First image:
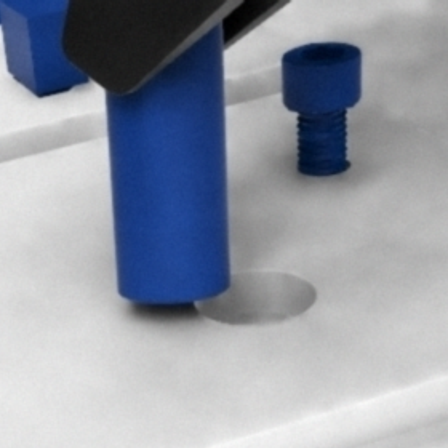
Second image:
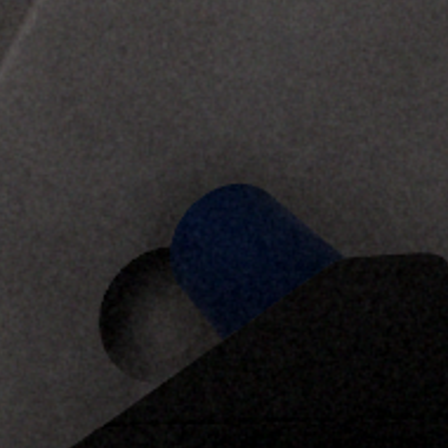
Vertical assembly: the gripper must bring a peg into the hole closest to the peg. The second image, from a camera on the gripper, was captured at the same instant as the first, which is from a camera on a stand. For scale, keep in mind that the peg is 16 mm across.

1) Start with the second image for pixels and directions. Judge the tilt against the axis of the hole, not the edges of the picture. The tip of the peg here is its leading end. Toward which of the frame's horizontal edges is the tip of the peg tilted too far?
Toward the top edge
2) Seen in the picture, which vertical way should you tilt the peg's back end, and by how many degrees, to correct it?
Up, 11°
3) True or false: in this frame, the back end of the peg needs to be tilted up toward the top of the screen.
True
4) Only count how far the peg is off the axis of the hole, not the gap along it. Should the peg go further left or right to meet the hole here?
left
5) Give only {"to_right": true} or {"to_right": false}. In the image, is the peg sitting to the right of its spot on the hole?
{"to_right": true}
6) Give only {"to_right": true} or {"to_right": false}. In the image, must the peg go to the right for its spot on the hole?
{"to_right": false}
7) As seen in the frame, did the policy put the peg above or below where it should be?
Above
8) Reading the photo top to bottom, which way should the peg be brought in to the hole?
Toward the bottom
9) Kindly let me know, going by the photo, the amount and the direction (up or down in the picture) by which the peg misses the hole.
Up, 9.6 mm
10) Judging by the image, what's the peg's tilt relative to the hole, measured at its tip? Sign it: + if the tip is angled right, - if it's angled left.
-7°
